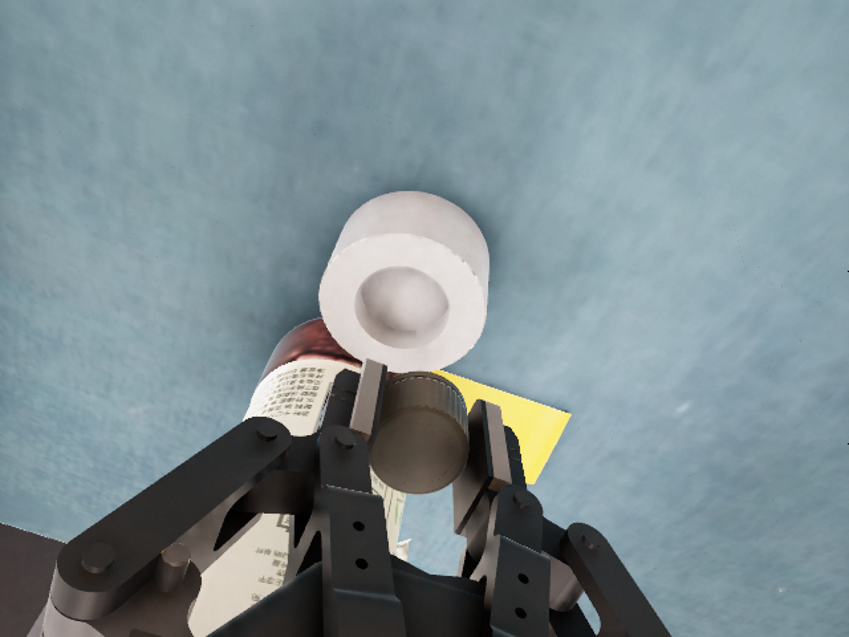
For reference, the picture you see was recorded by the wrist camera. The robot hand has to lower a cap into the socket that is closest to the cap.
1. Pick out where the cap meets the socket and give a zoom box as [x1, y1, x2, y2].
[220, 220, 550, 550]
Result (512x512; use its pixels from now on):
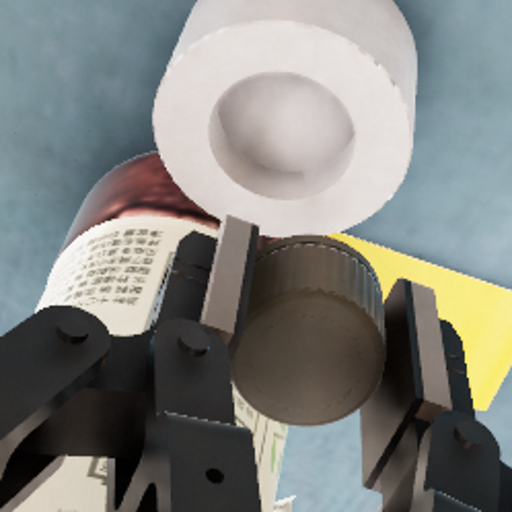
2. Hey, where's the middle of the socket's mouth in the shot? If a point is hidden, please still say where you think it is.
[281, 138]
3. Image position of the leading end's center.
[307, 303]
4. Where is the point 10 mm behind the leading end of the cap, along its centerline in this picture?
[306, 332]
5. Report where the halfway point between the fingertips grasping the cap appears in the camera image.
[310, 306]
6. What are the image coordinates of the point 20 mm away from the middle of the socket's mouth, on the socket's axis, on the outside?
[268, 196]
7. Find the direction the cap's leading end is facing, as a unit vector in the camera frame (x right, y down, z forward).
[0.01, -0.42, 0.91]
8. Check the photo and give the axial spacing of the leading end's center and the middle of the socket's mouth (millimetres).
31.1
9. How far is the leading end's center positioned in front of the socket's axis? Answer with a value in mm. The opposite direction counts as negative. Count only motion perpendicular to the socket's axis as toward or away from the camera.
-15.4
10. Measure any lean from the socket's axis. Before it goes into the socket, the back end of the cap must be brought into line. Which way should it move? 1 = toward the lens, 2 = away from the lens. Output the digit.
2
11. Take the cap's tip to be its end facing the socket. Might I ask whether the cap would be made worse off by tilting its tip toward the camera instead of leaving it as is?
No
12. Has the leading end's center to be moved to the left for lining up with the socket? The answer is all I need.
Yes
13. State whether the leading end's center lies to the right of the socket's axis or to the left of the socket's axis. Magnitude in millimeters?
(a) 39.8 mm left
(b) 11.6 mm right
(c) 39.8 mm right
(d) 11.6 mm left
b
